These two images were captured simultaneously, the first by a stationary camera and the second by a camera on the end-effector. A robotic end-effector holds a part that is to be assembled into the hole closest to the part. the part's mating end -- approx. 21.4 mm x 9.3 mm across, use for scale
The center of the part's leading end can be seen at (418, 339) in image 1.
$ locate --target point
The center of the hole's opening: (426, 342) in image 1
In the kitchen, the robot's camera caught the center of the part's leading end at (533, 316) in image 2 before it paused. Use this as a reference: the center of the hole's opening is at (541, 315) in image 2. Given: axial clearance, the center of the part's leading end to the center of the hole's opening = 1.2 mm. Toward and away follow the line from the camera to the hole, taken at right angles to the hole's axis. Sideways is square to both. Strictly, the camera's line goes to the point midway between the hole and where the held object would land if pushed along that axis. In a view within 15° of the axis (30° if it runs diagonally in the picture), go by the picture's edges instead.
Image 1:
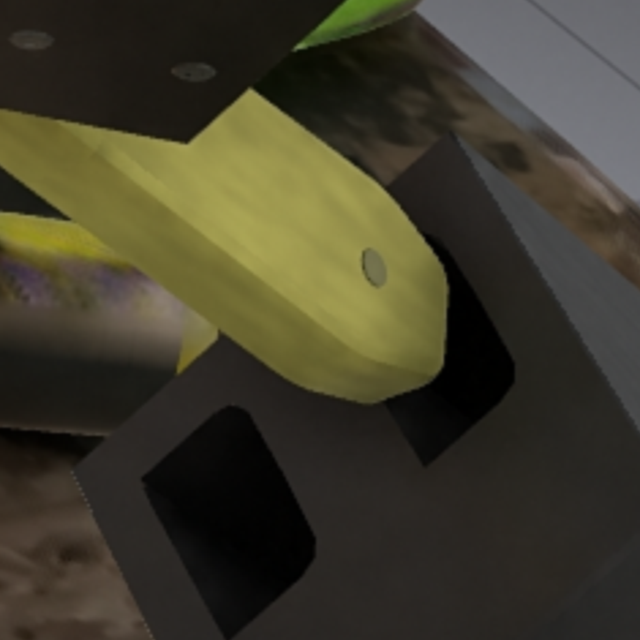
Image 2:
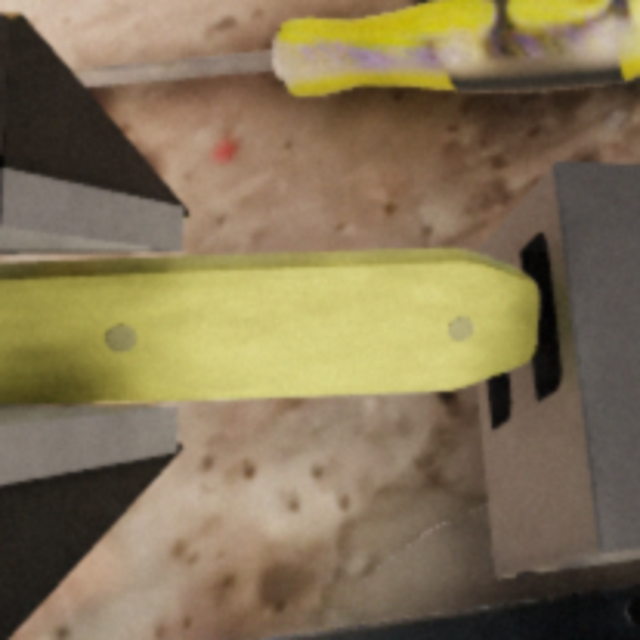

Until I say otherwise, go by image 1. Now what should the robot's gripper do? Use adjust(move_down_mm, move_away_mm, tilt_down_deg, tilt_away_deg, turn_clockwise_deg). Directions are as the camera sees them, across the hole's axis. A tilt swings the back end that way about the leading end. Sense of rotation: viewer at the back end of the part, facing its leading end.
adjust(-0.2, 0.0, -1, -1, -29)
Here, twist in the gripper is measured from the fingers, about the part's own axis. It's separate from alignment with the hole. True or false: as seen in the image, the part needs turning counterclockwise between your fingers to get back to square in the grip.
True
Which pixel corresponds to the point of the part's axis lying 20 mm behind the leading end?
(290, 244)
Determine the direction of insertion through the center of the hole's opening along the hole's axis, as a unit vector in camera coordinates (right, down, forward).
[0.58, 0.44, 0.69]
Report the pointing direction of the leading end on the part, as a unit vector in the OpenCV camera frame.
[0.60, 0.43, 0.67]
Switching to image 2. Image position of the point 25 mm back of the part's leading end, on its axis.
(376, 320)
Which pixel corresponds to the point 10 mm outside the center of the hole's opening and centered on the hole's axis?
(481, 317)
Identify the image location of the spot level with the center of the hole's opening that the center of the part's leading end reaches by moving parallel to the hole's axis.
(540, 316)
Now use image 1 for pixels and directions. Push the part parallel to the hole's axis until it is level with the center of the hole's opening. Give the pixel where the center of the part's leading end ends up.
(425, 345)
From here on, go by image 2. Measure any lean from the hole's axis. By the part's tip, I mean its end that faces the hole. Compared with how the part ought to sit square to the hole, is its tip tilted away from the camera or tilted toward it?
Toward it
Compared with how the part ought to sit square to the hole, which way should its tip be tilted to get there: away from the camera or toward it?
Away from the camera
